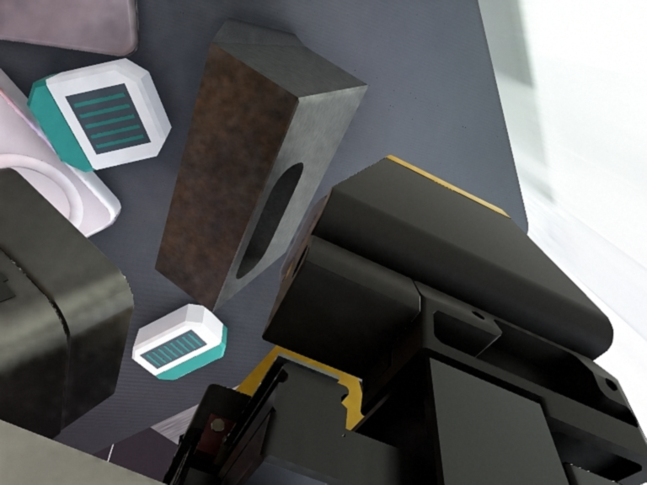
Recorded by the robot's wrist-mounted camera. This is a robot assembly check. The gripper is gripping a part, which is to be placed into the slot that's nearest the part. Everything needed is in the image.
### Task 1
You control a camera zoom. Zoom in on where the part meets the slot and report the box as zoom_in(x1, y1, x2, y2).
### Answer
zoom_in(160, 80, 410, 330)
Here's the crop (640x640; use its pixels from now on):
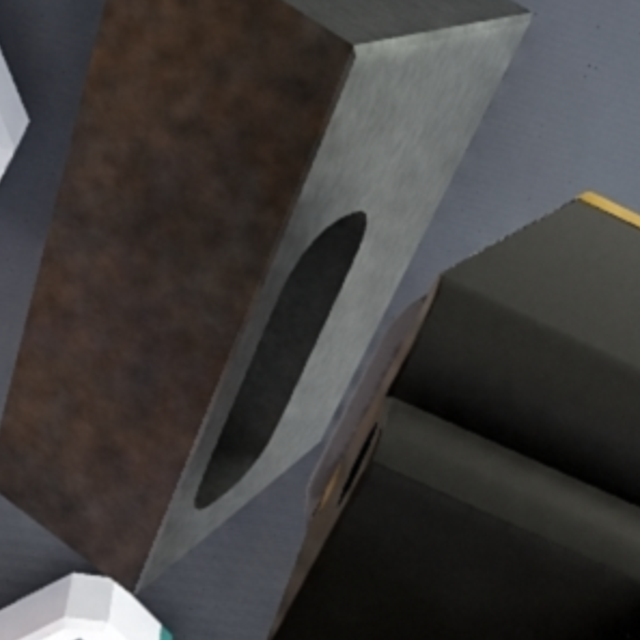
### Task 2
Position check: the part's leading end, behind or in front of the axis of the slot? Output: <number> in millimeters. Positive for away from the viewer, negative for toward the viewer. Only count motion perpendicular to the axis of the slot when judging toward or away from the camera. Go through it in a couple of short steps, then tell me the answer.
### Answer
Leading end at [356, 397], slot at [277, 370]
Gap along the axis ≈ 11.9 mm
Pushed straight in, it lands at [293, 353]
Its miss has a component of 3.4 px away from the viewer
Scale that way ≈ 1.84 px/mm
Offset = 3.4 / 1.84 = 1.8 mm
So: 1.8
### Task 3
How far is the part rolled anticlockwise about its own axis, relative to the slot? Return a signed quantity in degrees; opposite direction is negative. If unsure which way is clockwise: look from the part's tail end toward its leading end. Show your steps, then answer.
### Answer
Across its leading end, its midline runs from [310, 488] to [410, 292]
Matched to the slot, that would run from [309, 488] to [411, 292]
So it's rolled about 1° anticlockwise
So: 1
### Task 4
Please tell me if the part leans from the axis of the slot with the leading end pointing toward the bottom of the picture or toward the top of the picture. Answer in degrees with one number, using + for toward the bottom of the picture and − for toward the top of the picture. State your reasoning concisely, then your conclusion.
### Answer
Leading end at [356, 397]
10 mm back along its center line: [409, 436]
If it were straight, that would be at [410, 435]
The difference has a component of 1.6 px toward the bottom of the picture
At about 6.73 px/mm, that's 1.6 / 6.73 = 0.2 mm
Its tail end leans asin(0.2 / 10) = 1° that way, so its leading end points toward the top of the picture
So: -1
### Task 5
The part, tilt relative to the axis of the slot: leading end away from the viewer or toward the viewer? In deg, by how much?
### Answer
2° away
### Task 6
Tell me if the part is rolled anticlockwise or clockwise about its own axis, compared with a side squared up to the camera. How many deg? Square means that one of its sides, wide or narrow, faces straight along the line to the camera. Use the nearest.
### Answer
36° anticlockwise
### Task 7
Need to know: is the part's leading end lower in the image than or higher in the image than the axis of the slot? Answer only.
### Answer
Higher
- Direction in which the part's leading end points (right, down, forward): [-0.80, -0.58, 0.17]
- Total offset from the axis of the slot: 3.9 mm
